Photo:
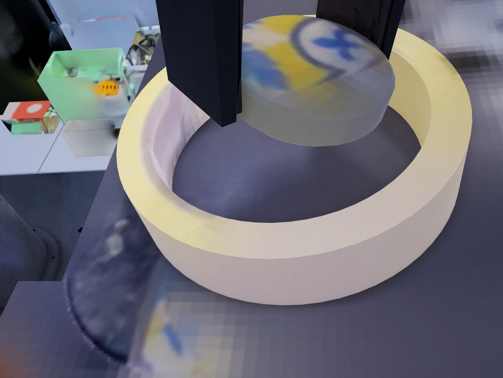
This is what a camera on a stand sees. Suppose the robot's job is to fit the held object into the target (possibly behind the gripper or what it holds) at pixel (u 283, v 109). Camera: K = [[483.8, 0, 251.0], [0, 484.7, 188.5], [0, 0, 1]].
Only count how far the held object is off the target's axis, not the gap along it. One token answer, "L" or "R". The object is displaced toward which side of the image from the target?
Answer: R
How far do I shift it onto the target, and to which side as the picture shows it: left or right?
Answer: 5.8 mm to the left
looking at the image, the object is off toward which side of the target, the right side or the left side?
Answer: the right side
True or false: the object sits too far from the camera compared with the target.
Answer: False
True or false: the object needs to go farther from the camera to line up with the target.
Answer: True
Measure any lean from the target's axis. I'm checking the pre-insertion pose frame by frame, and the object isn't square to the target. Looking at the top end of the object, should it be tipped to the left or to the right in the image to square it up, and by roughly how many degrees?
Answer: To the left, about 17°
